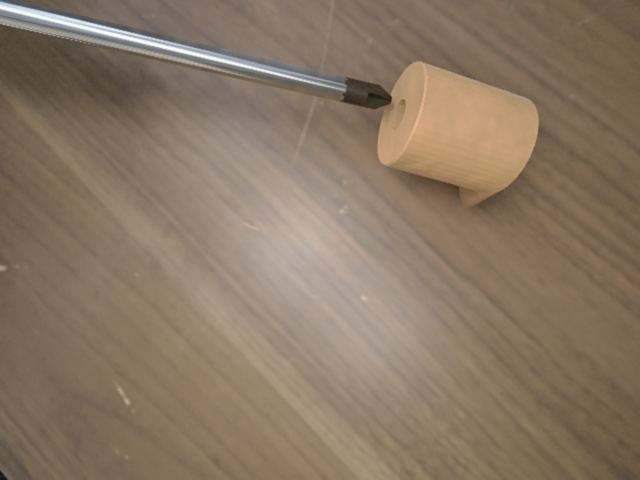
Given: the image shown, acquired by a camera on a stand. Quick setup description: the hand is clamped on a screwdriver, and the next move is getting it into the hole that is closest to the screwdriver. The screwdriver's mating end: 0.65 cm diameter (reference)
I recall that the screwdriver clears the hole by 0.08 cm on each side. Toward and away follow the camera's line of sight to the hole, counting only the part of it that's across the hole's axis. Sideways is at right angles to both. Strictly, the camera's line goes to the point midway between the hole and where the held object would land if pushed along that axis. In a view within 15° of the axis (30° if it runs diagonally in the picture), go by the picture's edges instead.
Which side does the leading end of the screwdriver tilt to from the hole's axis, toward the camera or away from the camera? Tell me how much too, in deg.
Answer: toward, 5°
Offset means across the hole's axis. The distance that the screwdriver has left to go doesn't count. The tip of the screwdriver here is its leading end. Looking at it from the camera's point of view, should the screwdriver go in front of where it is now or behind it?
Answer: front
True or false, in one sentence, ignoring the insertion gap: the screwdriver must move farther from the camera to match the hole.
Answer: False, it must not move farther from the camera.
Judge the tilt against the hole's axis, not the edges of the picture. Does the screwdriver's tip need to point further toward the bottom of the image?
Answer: Yes
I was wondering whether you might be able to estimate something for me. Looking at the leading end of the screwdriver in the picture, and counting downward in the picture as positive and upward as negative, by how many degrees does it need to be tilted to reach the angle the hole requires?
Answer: +4°
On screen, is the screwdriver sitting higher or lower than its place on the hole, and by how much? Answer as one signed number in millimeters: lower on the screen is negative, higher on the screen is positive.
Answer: +2.9 mm
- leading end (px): (390, 100)
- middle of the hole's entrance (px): (398, 114)
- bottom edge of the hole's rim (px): (393, 129)
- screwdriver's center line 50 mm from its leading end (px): (209, 58)
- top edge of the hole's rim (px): (403, 99)
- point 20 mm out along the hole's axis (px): (328, 92)
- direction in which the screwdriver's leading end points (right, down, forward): [0.98, 0.18, 0.11]
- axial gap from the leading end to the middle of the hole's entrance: 1.6 mm
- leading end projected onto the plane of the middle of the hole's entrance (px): (396, 102)
